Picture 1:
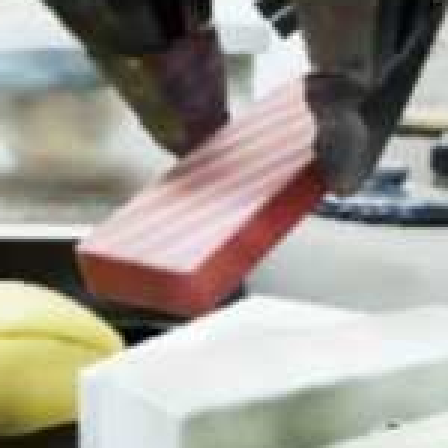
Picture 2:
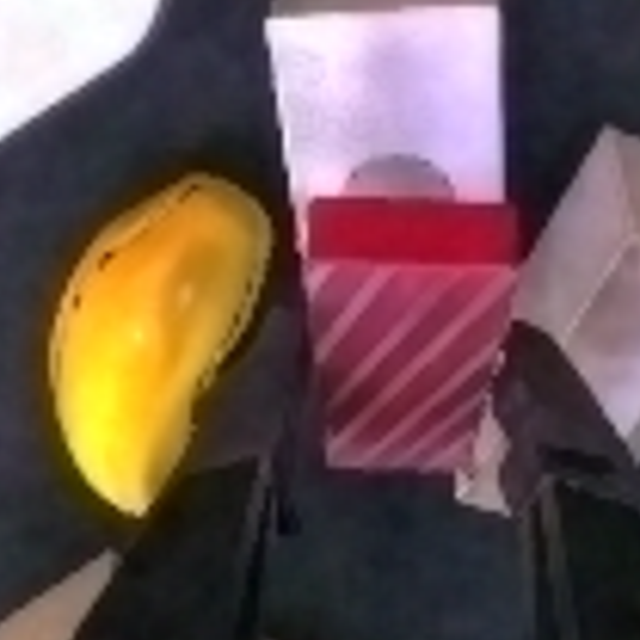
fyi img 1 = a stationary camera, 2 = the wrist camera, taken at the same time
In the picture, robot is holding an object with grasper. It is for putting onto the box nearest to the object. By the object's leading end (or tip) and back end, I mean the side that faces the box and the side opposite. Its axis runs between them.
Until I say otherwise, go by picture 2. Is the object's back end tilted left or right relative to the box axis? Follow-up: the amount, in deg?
Right, 2°

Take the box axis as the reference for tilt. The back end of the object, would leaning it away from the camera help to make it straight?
No

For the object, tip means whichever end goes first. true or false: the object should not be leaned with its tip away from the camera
false

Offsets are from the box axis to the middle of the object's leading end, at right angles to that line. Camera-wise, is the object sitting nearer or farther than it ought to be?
farther

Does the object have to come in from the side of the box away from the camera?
Yes

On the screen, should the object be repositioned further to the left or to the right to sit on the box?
It should be repositioned further to the left.

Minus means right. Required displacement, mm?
2.3 mm
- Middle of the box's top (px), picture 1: [254, 335]
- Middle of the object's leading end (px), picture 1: [262, 193]
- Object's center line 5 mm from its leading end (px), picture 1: [258, 170]
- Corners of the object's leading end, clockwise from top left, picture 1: [85, 292], [304, 107], [405, 118], [202, 322]
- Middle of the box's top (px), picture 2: [398, 205]
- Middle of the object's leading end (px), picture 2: [405, 332]
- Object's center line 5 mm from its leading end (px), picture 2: [404, 363]
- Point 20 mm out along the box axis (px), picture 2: [393, 280]
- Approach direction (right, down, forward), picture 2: [0.03, -0.63, 0.78]
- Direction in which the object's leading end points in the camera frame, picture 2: [0.02, -0.89, 0.46]
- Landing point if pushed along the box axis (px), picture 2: [411, 219]
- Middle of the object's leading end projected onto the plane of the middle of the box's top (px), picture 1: [256, 340]

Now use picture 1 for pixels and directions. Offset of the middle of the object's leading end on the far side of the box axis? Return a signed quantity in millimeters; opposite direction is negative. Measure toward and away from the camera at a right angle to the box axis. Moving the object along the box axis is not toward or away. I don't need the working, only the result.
-3.4

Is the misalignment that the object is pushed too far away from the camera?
No

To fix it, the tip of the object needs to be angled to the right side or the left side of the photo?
It needs to be angled to the left side.
